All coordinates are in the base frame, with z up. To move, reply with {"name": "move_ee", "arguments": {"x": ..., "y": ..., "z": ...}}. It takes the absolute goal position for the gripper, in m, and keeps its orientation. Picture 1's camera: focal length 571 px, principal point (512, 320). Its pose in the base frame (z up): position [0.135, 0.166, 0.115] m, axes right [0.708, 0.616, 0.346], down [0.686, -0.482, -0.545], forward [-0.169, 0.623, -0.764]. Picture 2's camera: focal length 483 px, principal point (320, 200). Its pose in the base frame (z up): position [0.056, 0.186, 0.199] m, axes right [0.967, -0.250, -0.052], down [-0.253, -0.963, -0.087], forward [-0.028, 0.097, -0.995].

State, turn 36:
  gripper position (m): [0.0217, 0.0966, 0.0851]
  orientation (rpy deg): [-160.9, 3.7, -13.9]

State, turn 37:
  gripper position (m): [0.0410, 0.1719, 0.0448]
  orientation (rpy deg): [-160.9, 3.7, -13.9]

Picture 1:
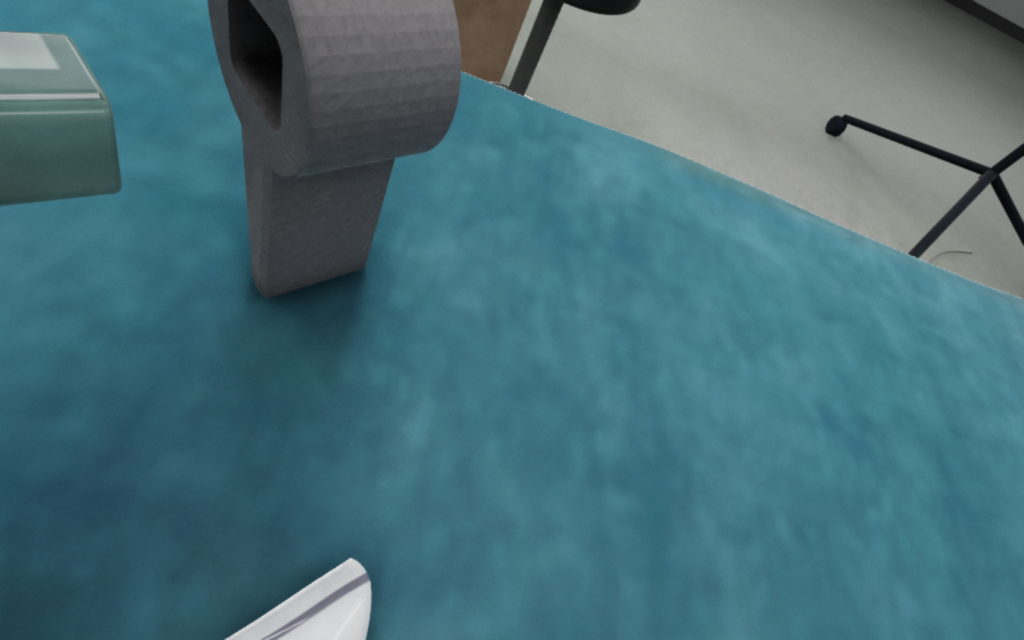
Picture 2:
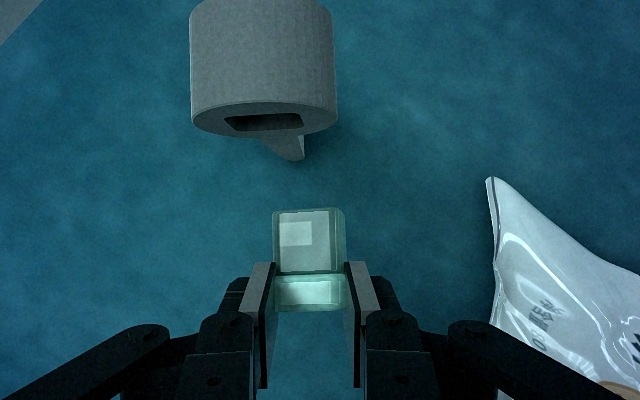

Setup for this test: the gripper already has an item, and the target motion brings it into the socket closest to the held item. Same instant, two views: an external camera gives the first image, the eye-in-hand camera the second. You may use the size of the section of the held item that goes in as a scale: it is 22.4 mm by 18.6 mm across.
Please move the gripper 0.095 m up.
{"name": "move_ee", "arguments": {"x": 0.0410, "y": 0.1719, "z": 0.1398}}

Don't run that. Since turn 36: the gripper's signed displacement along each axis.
[0.0193, 0.0753, -0.0403]

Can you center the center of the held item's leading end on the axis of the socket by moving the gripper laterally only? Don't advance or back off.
{"name": "move_ee", "arguments": {"x": 0.0274, "y": 0.1748, "z": 0.0433}}
